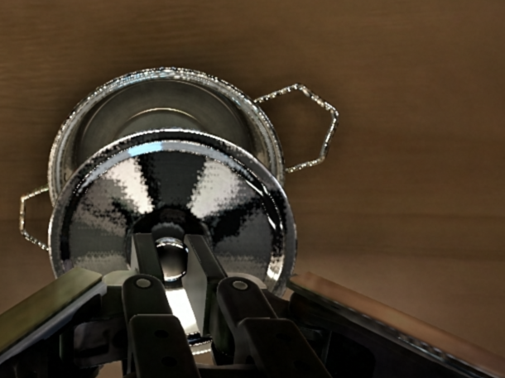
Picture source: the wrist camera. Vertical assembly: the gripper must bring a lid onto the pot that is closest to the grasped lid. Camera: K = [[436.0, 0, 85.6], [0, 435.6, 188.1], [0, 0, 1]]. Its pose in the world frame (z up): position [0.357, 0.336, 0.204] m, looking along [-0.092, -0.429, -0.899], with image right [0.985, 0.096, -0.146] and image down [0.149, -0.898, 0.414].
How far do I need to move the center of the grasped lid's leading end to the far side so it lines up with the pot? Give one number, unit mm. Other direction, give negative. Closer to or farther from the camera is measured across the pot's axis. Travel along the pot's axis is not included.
-18.8

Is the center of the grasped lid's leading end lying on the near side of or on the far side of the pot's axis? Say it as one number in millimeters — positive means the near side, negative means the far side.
-18.8

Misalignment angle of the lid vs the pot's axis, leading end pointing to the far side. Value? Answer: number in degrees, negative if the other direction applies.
9

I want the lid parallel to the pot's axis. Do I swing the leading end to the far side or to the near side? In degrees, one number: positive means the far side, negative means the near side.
-9

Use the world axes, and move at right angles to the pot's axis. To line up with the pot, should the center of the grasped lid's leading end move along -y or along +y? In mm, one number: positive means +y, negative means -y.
18.1

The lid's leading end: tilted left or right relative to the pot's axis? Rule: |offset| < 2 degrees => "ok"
ok

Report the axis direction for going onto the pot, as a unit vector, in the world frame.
[0.00, 0.00, -1.00]

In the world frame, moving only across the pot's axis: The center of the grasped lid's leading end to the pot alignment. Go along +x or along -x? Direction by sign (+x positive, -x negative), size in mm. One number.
-5.4
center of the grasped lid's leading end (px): x=167, y=247
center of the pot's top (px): x=161, y=186
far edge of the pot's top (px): x=164, y=282
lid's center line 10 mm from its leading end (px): x=168, y=258
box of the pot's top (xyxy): [48, 67, 285, 282]
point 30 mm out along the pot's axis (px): x=161, y=219
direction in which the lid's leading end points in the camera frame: [0.14, -0.26, 0.95]
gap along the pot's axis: 19.1 mm
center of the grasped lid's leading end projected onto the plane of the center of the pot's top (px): x=166, y=224
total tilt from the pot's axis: 9 degrees
